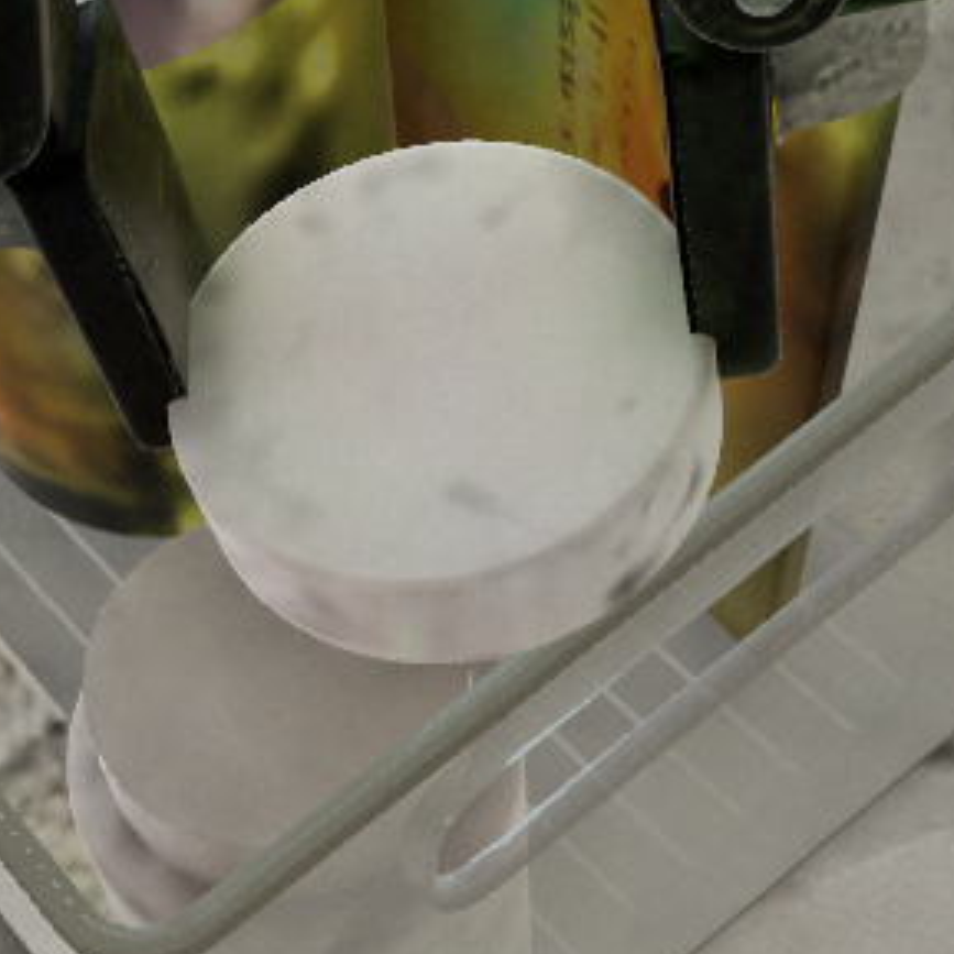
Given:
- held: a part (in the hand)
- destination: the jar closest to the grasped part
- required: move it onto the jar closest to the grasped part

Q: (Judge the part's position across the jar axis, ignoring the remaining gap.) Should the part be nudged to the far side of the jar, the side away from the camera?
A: No
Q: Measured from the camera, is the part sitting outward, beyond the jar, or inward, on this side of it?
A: Outward
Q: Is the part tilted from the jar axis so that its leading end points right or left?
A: right
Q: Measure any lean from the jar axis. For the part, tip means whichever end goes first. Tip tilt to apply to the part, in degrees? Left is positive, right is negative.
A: +7.0°
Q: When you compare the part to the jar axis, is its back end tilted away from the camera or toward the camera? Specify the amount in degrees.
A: 2.6 degrees toward
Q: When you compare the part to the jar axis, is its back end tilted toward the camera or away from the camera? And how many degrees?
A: 2.6 degrees toward
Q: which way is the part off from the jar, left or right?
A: right
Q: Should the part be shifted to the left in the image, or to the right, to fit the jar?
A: It should be shifted to the left.
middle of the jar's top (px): [273, 667]
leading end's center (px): [454, 433]
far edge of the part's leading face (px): [414, 233]
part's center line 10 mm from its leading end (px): [436, 373]
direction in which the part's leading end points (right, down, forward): [0.28, 0.50, 0.82]
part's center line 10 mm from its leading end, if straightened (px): [449, 366]
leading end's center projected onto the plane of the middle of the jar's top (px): [468, 625]
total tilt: 7.4 degrees
